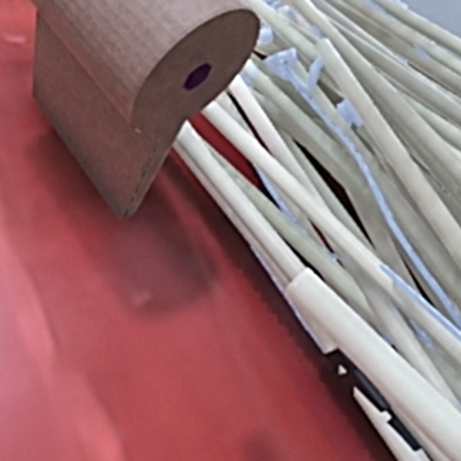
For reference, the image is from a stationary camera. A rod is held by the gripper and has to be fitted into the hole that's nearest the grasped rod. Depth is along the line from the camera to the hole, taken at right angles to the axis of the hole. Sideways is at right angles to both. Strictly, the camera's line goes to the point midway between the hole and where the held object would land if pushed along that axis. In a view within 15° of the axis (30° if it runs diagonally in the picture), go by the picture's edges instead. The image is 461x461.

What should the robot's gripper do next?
Swing the rod's back end 5 degrees to the left and 4 degrees further from the camera, pivoting on its leading end. Move the rod 0.0102 m to the right. Then slide it straight in.
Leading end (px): (295, 279)
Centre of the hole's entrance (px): (197, 77)
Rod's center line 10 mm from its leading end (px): (354, 337)
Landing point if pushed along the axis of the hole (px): (155, 115)
